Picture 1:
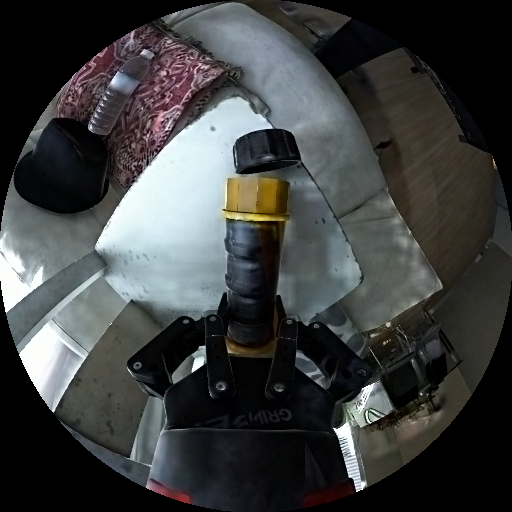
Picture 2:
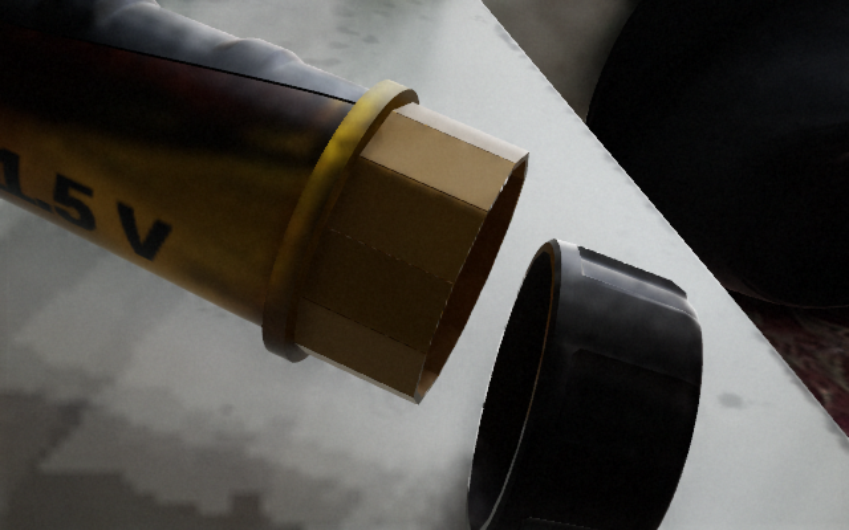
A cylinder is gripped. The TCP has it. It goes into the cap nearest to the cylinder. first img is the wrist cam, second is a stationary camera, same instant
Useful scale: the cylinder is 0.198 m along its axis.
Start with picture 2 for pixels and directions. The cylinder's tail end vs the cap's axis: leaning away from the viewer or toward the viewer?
away
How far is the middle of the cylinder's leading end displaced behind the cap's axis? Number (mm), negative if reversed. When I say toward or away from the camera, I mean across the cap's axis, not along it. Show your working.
Picture 2: leading end at (473, 279), cap at (508, 389)
Picture 1: leading end at (258, 180), cap at (268, 167)
Let g be the gap along the axis, d the offset away from picture 2's camera, and s the offset downward in picture 2
s ≈ -16.1 mm
In picture 2 it looks 10.0 mm out along the axis: 0.99 g + 0.15 d + 0.01 s = 10.0
In picture 1 it looks -9.2 mm across the axis (right is positive): -0.85 d + 0.53 s = -9.2
Solving: g = 10.1 mm, d = 0.8 mm
Answer: 0.8
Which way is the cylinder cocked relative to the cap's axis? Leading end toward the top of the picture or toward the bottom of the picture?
down
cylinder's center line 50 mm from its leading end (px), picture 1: (254, 247)
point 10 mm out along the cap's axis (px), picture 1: (271, 179)
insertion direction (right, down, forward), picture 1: [-0.20, -0.92, -0.33]
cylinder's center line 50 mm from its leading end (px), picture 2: (210, 163)
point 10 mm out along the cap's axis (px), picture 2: (449, 373)
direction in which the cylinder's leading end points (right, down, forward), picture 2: [0.90, 0.40, -0.15]
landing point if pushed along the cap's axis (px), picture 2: (531, 295)
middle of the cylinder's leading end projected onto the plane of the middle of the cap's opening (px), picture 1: (255, 167)
